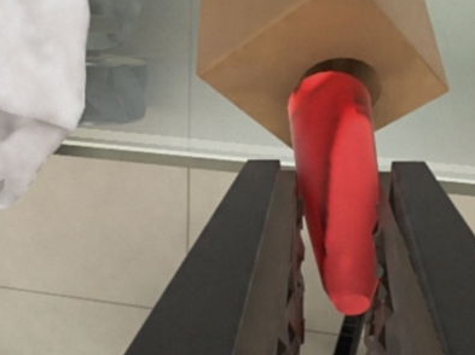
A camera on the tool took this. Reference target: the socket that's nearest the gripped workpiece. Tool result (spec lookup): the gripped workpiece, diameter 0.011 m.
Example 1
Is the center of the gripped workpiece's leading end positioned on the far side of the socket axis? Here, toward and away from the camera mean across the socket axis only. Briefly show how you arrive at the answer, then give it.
Leading end at [329, 106], socket at [339, 91]
Gap along the axis ≈ 5.9 mm
Pushed straight in, it lands at [326, 76]
Its miss has a component of 16.2 px to the near side
Scale that way ≈ 5.23 px/mm
Offset = 16.2 / 5.23 = 3.1 mm
Answer: no
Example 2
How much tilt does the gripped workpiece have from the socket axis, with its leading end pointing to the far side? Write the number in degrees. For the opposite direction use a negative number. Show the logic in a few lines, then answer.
Leading end at [329, 106]
30 mm back along its center line: [350, 287]
If it were straight, that would be at [352, 307]
The difference has a component of 18.0 px to the near side
At about 4.53 px/mm, that's 18.0 / 4.53 = 4.0 mm
Its tail end leans asin(4.0 / 30) = 8° that way, so its leading end points to the far side
Answer: 8
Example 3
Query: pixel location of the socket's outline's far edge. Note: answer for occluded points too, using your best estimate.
[342, 120]
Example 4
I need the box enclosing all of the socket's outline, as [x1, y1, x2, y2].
[295, 57, 382, 121]
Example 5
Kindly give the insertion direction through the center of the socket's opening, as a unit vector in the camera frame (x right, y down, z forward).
[-0.07, -0.80, 0.59]
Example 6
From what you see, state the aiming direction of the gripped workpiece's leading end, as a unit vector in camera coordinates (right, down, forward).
[-0.06, -0.72, 0.70]
